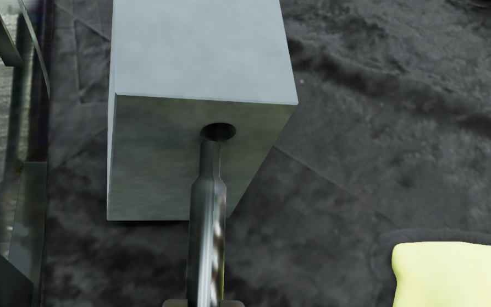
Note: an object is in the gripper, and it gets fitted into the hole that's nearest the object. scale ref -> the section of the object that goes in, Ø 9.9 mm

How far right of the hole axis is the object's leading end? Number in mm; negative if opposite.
-2.5

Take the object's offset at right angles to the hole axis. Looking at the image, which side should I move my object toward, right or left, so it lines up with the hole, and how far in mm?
Right, 2.5 mm

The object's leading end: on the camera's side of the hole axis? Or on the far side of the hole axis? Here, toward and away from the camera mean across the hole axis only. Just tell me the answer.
Far side

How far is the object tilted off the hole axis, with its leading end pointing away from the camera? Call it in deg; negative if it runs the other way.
-6.9

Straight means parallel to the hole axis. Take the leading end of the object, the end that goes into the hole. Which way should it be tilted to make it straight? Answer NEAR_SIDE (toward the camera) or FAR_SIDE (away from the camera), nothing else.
FAR_SIDE
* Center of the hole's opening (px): (218, 132)
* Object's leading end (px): (210, 144)
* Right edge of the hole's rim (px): (236, 130)
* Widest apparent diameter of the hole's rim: 37 px
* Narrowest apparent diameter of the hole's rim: 19 px
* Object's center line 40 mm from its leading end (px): (204, 283)
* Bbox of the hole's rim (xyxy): [199, 122, 236, 141]
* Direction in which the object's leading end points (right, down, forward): [0.02, -0.94, 0.33]
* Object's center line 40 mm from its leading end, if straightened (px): (223, 279)
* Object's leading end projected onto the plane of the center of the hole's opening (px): (209, 138)
